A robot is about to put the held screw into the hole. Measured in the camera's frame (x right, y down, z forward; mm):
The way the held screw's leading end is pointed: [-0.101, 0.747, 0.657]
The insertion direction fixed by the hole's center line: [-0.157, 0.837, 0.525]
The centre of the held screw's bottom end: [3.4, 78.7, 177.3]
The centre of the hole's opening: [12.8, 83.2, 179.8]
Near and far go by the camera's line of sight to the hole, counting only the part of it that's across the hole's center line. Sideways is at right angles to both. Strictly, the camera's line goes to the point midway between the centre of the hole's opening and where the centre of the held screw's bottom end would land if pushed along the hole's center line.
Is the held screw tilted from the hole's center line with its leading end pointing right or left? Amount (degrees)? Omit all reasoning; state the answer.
0°

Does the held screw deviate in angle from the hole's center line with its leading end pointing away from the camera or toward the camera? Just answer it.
Away

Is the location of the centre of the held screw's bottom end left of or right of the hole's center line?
Left
